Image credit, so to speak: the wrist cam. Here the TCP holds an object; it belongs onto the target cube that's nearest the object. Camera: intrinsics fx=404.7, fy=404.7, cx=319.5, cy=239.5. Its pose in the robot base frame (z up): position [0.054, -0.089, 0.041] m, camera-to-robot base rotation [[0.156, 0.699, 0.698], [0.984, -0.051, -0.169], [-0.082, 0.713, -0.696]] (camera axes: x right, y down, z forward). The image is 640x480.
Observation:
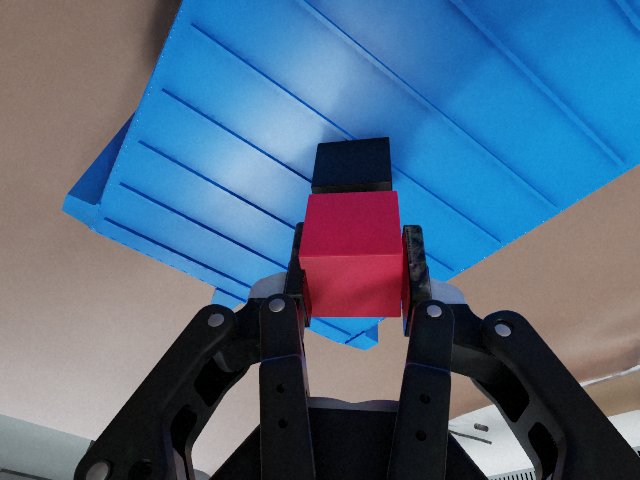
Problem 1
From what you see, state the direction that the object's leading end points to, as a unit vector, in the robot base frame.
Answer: [0.04, 0.00, -1.00]
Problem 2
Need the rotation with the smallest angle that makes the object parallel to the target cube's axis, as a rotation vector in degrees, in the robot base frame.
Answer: [0, 2, 0]
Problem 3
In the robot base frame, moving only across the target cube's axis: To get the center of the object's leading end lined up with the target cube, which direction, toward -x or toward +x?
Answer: +x
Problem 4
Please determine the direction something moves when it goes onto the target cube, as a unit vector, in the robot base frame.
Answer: [0.00, 0.00, -1.00]
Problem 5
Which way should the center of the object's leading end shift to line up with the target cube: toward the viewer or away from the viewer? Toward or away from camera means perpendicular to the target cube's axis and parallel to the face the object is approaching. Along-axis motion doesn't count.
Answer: away
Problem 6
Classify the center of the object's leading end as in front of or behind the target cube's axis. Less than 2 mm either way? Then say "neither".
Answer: in front
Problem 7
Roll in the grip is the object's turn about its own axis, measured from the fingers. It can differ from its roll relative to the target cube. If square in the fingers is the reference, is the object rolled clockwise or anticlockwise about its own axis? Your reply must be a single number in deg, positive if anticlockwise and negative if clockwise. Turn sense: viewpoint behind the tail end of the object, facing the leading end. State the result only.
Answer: +1.4
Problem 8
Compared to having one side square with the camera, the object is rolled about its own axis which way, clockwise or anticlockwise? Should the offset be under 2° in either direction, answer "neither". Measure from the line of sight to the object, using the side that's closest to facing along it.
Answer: anticlockwise
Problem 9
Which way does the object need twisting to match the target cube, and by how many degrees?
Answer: Counterclockwise, 2.3°
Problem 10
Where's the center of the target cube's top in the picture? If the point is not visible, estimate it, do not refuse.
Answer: (354, 214)
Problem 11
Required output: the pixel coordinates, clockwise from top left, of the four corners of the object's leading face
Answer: (308, 193), (397, 189), (396, 253), (318, 255)
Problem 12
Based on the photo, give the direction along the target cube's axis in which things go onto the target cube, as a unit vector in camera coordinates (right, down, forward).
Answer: [0.08, -0.71, 0.70]
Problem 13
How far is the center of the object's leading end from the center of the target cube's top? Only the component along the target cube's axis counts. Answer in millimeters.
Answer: 13.5 mm
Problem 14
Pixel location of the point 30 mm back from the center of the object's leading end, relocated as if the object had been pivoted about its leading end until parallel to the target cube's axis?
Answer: (353, 280)
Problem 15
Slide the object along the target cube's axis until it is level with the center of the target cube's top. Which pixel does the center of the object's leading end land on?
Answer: (355, 204)
